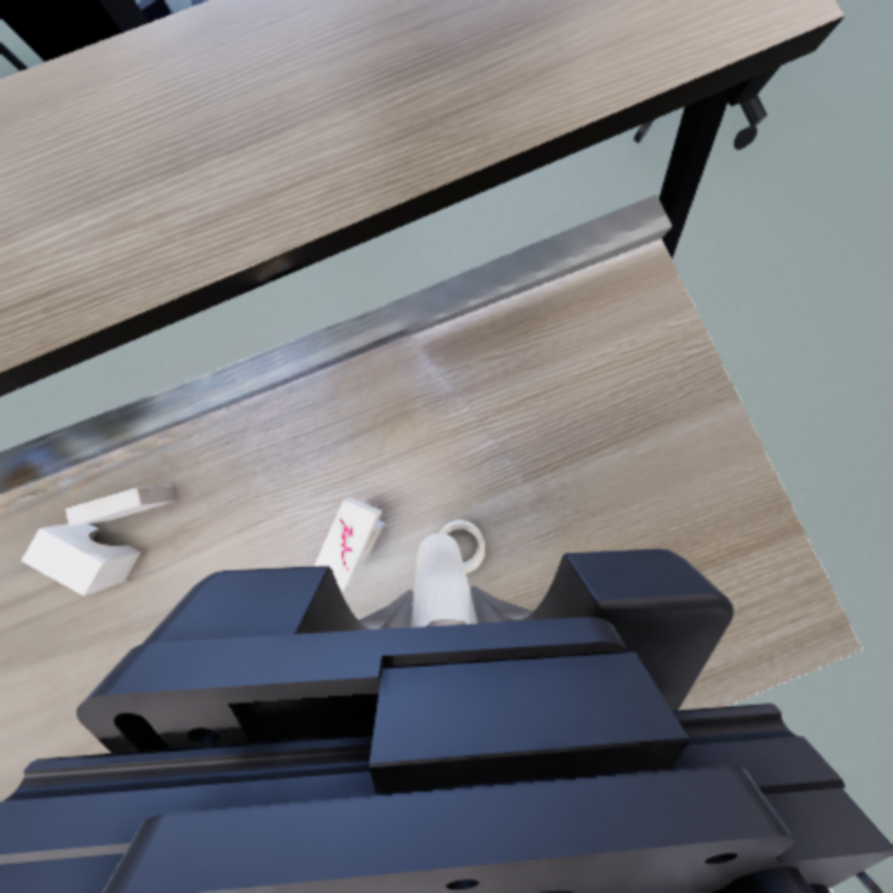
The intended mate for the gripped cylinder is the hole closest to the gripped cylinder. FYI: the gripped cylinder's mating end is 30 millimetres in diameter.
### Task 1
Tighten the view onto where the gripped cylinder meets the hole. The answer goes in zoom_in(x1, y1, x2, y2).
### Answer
zoom_in(360, 460, 540, 640)
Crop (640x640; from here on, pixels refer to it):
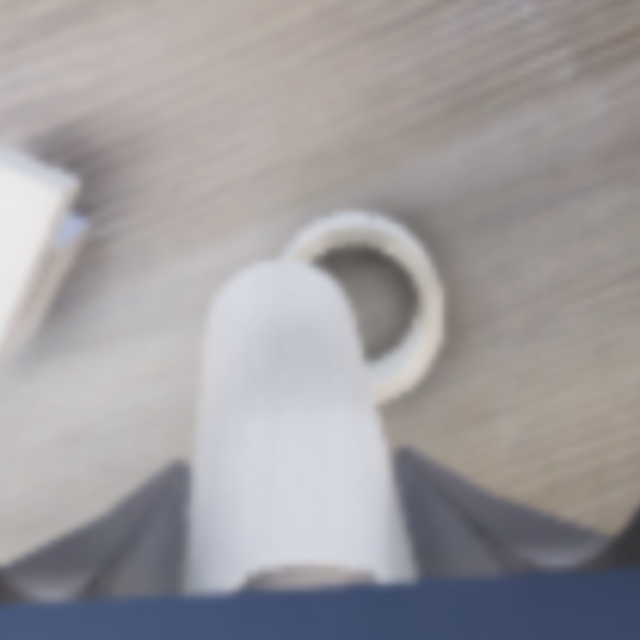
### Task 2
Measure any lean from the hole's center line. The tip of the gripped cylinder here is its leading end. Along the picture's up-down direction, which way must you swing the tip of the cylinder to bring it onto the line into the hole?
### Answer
Downward
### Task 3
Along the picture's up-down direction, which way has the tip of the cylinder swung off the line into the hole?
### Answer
Upward
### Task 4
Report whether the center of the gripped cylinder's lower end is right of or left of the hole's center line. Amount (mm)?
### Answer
Left, 16.0 mm
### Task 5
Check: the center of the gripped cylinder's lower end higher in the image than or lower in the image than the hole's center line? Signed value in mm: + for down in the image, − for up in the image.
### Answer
-6.8
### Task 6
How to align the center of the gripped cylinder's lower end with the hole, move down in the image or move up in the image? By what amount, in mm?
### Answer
Down, 6.8 mm
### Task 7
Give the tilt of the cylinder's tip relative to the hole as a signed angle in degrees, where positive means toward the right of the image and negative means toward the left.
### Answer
-4°
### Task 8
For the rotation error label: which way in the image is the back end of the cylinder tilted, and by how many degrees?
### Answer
Right, 4°
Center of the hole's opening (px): (355, 315)
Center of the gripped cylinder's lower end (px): (281, 333)
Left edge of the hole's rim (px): (284, 314)
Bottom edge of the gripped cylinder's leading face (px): (280, 406)
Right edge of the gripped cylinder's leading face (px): (355, 331)
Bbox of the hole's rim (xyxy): [285, 243, 425, 387]
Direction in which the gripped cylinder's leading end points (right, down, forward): [-0.05, -0.05, 1.00]
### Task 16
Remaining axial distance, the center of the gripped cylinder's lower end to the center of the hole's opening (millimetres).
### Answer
Hard to tell at this size: roughly 27 to 53 mm. A closer look would help.
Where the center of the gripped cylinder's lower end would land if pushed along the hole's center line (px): (288, 285)
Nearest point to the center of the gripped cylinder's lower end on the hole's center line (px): (360, 368)
